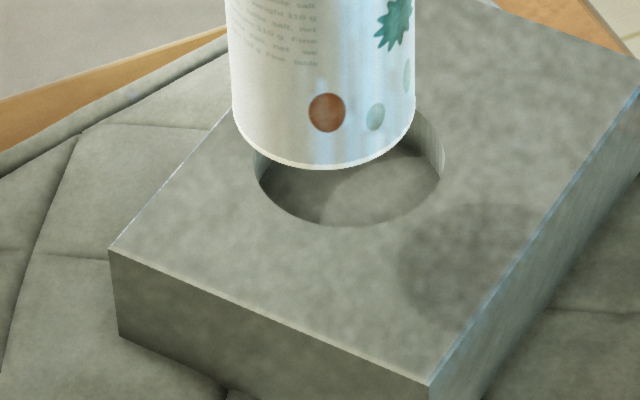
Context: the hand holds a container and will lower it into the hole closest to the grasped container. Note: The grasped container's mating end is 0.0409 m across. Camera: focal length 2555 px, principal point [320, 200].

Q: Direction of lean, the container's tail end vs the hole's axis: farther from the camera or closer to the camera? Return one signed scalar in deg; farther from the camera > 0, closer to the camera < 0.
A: -1.0
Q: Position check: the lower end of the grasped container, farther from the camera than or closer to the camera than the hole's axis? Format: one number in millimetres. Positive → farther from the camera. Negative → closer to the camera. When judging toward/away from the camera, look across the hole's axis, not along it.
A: -12.9
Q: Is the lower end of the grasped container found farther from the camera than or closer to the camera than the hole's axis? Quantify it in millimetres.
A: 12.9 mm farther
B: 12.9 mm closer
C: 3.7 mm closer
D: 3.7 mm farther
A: B
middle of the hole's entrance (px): [348, 157]
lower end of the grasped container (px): [324, 106]
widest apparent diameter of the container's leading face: 182 px
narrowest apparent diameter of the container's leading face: 129 px
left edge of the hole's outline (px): [252, 160]
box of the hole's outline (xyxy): [253, 91, 444, 227]
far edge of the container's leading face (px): [322, 42]
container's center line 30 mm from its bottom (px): [320, 7]
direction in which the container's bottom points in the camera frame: [0.02, 0.68, 0.73]
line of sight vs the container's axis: 45.0 deg
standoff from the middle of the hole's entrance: 29.7 mm
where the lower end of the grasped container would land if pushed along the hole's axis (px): [327, 197]
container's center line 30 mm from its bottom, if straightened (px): [320, 5]
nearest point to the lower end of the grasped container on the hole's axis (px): [346, 65]
